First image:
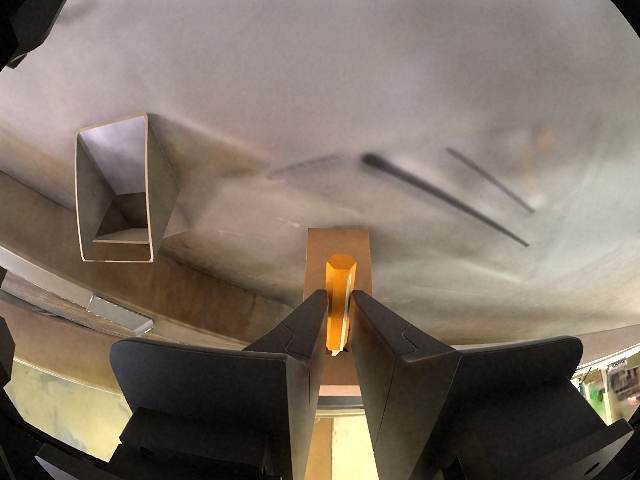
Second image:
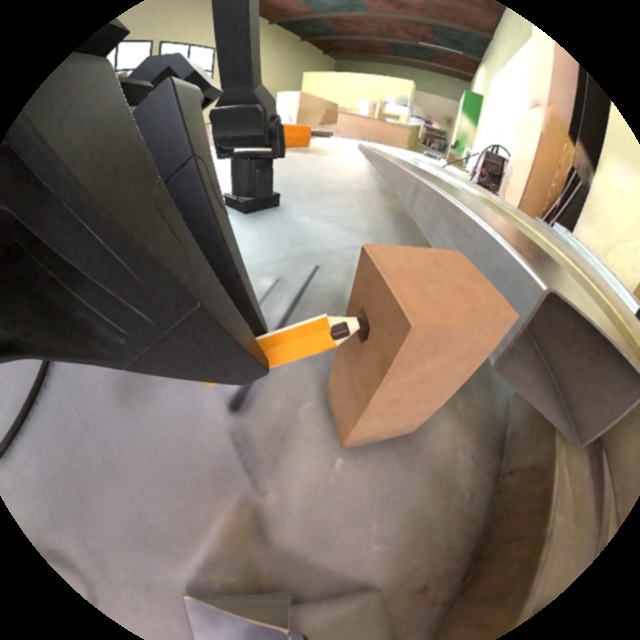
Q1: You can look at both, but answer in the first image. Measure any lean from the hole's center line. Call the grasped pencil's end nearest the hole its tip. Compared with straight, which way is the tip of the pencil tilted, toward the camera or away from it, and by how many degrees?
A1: Toward the camera, 23°

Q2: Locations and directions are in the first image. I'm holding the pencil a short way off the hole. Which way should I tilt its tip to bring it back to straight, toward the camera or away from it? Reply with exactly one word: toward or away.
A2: away

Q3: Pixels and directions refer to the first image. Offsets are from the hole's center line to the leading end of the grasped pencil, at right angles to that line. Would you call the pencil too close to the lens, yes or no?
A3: Yes

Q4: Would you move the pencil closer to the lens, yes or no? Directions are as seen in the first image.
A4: No

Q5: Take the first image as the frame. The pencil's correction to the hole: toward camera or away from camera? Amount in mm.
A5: Away from camera, 9 mm.

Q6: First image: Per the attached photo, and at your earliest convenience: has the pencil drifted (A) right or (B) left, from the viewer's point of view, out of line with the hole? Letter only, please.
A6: B

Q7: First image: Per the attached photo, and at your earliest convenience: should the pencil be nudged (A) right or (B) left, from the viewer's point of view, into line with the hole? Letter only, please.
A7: A

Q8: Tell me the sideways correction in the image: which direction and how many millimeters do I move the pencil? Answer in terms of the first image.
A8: Right, 3 mm
